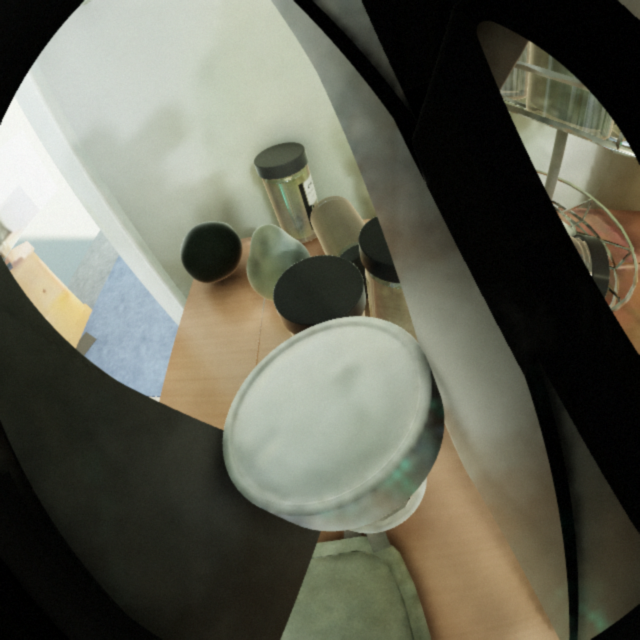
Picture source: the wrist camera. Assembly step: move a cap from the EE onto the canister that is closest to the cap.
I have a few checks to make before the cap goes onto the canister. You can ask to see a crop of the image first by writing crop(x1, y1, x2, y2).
crop(160, 320, 480, 640)
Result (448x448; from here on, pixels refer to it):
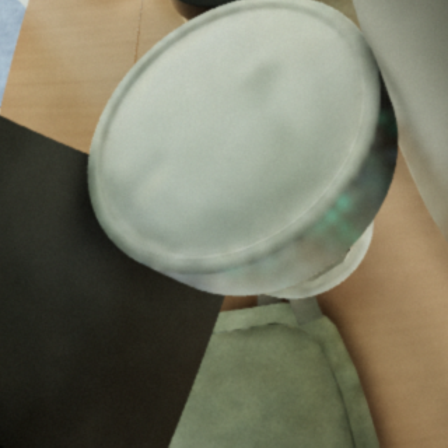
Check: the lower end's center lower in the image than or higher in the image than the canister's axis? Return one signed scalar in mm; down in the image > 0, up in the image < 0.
-2.3
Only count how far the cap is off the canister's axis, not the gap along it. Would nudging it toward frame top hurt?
Yes
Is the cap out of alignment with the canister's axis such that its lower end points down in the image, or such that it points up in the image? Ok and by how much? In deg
down, 13°
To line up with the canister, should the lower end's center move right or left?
right
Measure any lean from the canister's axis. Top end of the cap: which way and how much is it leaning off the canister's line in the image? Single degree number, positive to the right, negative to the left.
-16°
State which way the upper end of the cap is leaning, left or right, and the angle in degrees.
Left, 16 degrees
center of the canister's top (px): x=290, y=213
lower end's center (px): x=253, y=155
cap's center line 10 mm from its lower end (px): x=221, y=119
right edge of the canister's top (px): x=368, y=206
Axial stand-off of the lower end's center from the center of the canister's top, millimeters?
Unclear when looking along the axis: probably 38 to 50 mm. A look from the side would help.
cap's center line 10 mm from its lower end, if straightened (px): x=242, y=132
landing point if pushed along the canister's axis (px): x=278, y=205
